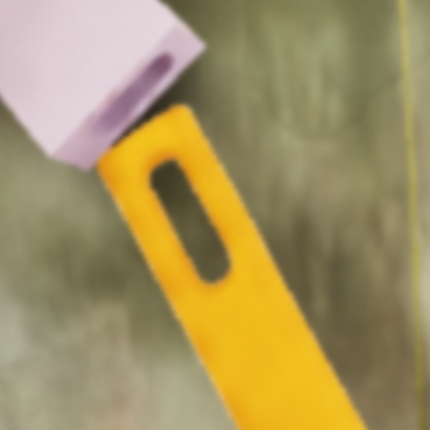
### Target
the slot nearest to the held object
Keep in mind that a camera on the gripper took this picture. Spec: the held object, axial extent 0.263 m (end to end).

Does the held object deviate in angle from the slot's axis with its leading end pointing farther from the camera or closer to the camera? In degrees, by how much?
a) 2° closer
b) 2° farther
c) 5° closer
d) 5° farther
c
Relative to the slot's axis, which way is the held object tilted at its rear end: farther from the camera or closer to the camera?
Farther
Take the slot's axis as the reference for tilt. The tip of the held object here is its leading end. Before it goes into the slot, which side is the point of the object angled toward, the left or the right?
It's angled toward the right.
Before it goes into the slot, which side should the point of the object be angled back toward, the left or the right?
It should be angled back toward the left.
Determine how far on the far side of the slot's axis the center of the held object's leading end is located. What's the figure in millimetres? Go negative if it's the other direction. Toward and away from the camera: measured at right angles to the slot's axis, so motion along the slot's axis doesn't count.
-0.9
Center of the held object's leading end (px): [138, 131]
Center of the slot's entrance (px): [133, 95]
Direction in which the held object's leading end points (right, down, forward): [-0.49, -0.84, 0.22]
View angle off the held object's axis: 68°
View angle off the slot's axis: 60°
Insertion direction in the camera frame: [-0.66, -0.69, 0.30]
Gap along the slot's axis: 7.2 mm
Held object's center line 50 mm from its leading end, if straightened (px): [312, 323]
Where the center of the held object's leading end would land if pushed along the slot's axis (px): [116, 107]
